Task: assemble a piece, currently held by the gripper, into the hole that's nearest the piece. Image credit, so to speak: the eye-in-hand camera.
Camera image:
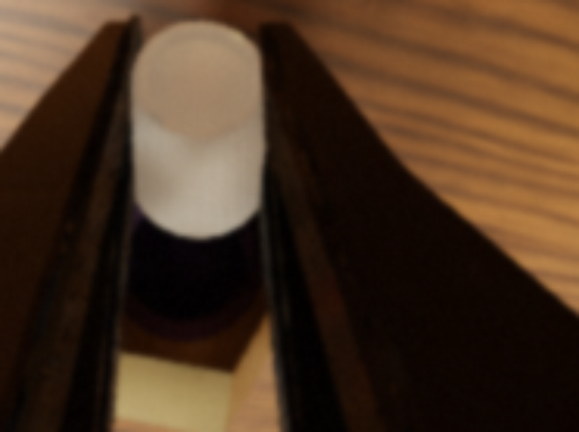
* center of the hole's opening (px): (184, 237)
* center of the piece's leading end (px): (198, 164)
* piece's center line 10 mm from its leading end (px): (199, 115)
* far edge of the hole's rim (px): (186, 168)
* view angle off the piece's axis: 31°
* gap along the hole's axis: 16.3 mm
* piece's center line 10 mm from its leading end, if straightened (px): (200, 121)
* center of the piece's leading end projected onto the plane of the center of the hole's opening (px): (196, 222)

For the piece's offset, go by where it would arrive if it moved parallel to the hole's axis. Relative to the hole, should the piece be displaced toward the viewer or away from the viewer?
Toward the viewer

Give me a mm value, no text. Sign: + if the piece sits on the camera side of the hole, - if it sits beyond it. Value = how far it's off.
-2.0

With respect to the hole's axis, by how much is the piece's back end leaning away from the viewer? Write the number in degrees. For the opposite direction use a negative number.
5

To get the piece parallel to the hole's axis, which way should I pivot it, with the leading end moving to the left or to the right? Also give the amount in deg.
1° left
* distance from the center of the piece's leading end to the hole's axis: 2.5 mm
